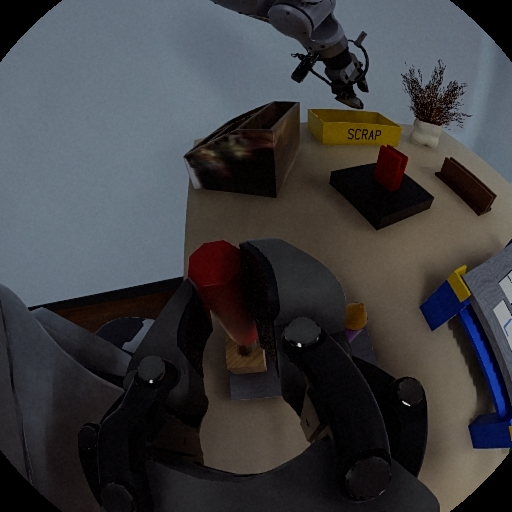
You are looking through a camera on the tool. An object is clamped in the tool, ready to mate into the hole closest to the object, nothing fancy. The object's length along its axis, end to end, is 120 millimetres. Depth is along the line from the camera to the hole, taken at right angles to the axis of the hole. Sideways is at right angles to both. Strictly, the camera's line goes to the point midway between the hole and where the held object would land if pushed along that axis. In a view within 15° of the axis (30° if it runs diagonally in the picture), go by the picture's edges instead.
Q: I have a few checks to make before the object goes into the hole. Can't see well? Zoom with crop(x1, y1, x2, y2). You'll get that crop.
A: crop(190, 300, 290, 400)
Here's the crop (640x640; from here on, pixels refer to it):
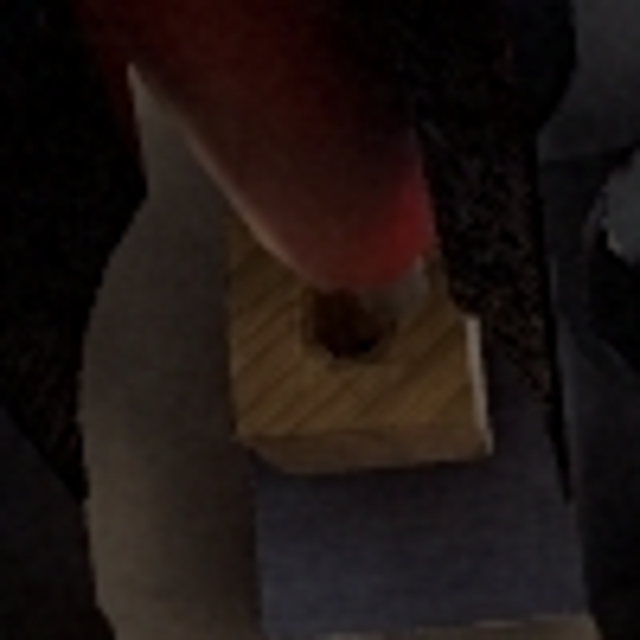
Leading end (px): (393, 288)
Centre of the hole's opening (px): (345, 315)
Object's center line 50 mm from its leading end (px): (338, 173)
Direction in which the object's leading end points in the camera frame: [0.08, 0.58, 0.81]
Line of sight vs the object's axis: 14°

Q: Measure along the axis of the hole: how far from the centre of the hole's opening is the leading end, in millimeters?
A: Unclear at this size: about 0 to 15 mm. A closer look would help.
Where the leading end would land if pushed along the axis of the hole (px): (395, 291)

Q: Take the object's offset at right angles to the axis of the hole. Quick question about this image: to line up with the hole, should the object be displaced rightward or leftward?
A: It should be displaced leftward.

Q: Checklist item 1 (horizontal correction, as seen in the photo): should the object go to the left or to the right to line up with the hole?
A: Left

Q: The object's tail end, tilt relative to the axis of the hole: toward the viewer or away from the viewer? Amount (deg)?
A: Toward, 3°

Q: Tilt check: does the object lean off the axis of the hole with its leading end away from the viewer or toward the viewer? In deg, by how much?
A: Away, 3°
